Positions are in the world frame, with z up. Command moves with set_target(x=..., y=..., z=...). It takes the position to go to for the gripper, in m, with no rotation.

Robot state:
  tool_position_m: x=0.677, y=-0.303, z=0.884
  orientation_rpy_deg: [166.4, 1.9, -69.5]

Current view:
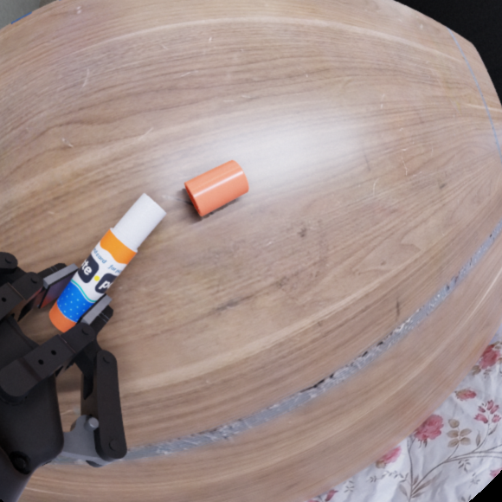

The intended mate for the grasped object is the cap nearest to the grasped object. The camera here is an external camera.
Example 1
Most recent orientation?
[166.4, 1.9, -69.5]

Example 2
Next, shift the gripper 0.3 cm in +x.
set_target(x=0.680, y=-0.303, z=0.884)
